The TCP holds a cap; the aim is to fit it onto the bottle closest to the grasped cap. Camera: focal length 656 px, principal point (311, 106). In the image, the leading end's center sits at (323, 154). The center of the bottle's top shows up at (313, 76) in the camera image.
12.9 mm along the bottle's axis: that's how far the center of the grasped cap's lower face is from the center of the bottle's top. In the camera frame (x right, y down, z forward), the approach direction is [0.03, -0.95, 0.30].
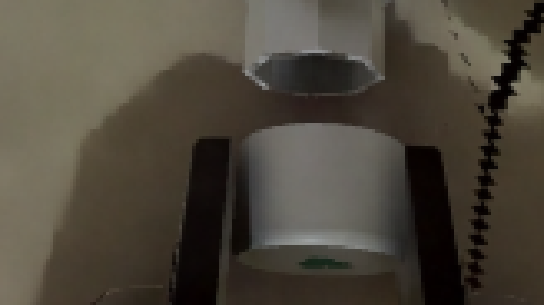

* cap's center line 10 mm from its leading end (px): (321, 209)
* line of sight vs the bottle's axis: 70°
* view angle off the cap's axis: 71°
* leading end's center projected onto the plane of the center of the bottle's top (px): (325, 86)
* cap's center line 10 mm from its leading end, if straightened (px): (321, 210)
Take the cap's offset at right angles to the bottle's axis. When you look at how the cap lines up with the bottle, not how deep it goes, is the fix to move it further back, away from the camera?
No
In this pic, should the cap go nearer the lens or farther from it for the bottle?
Nearer
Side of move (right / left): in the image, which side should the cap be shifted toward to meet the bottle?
Left
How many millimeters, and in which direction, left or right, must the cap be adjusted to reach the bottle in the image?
2.2 mm, left
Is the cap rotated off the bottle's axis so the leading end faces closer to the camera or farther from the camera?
farther
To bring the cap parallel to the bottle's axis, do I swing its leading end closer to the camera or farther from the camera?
closer
